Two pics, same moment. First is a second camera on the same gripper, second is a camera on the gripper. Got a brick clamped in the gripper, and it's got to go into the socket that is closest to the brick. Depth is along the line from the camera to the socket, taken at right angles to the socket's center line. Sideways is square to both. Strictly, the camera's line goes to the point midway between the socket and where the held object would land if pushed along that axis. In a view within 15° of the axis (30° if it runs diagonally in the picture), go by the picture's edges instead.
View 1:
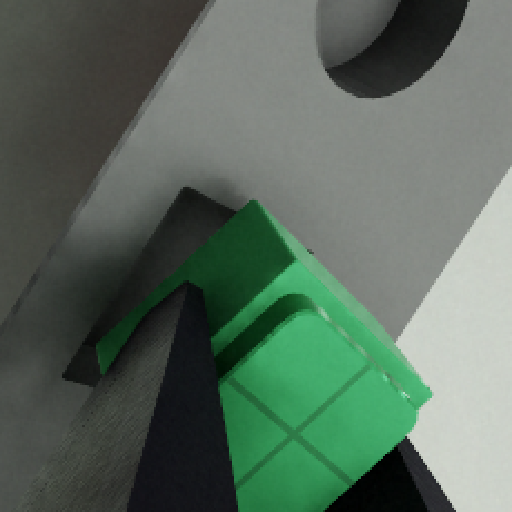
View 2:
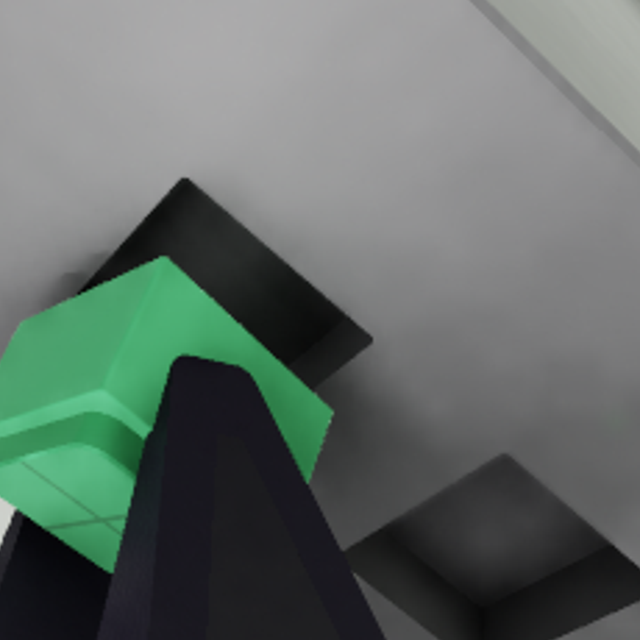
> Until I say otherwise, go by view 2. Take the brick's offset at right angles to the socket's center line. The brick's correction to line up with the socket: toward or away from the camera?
Away
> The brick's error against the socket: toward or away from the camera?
Toward
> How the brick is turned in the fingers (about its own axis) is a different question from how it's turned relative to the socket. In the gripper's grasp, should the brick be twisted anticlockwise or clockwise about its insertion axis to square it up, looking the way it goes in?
Anticlockwise
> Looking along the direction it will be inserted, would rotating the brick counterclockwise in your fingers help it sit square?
Yes
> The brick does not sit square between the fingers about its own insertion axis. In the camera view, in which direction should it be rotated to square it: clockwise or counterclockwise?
Counterclockwise
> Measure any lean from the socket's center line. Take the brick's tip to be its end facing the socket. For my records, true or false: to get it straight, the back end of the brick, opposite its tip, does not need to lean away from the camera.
True
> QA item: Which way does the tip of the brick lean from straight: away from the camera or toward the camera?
The tip leans 20.9° toward the camera.
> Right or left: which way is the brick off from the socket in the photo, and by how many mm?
Left, 2 mm
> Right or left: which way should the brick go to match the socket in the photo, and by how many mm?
Right, 2 mm
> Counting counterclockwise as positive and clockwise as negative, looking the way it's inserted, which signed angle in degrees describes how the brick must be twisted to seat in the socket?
11.3°
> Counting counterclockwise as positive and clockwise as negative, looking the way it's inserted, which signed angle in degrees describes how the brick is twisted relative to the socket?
-11.3°
